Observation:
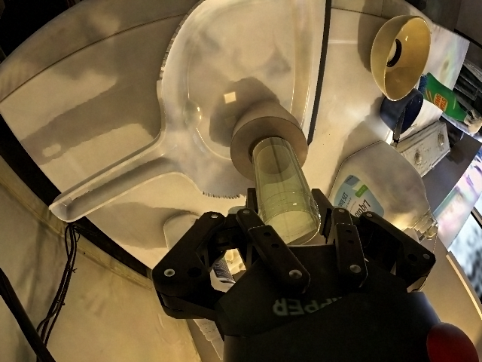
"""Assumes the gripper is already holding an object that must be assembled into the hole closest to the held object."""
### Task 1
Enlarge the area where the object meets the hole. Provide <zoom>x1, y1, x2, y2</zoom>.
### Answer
<zoom>150, 120, 330, 300</zoom>
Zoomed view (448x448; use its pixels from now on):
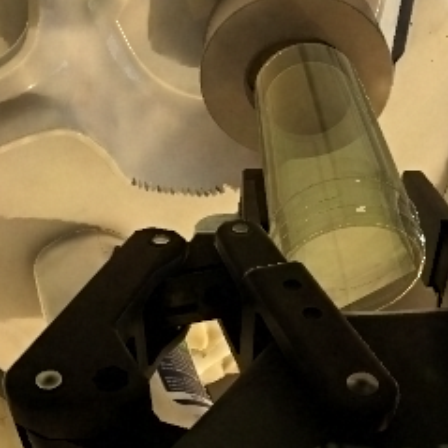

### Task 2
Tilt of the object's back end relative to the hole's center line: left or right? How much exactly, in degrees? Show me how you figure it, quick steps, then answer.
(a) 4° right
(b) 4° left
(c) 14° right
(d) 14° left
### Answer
Leading end at (306, 89)
50 mm back along its center line: (324, 161)
If it were straight, that would be at (315, 164)
The difference has a component of 9.7 px right
At about 2.89 px/mm, that's 9.7 / 2.89 = 3.4 mm
Its back end leans asin(3.4 / 50) = 4° that way, so its leading end points left
Final answer: a
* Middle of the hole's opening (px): (297, 83)
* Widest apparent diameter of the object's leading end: 104 px
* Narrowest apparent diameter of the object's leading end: 89 px
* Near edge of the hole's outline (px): (291, 35)
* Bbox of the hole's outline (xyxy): [243, 34, 350, 126]
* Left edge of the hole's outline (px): (244, 88)
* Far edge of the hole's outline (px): (302, 126)
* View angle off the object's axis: 31°
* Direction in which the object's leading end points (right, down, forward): [0.00, -0.59, 0.81]
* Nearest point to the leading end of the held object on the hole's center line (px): (297, 86)
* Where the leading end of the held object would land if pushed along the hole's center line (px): (306, 85)
